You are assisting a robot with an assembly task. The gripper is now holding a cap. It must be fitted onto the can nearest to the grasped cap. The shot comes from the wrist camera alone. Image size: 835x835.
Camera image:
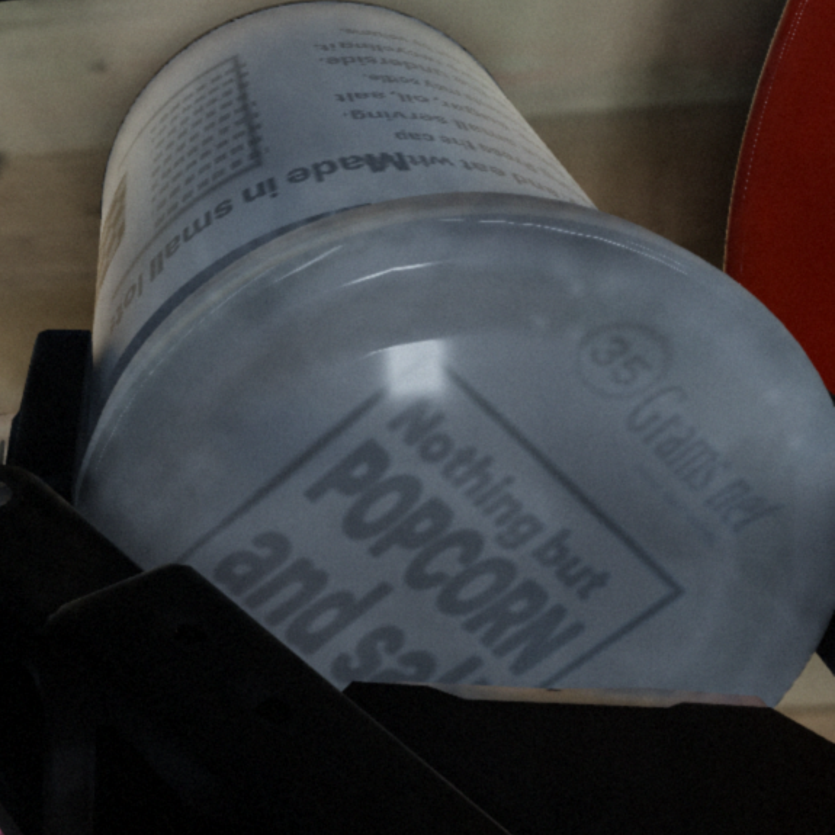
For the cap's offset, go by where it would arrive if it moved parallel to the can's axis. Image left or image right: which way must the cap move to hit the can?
Image left
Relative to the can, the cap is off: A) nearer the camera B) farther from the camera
A
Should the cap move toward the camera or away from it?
away
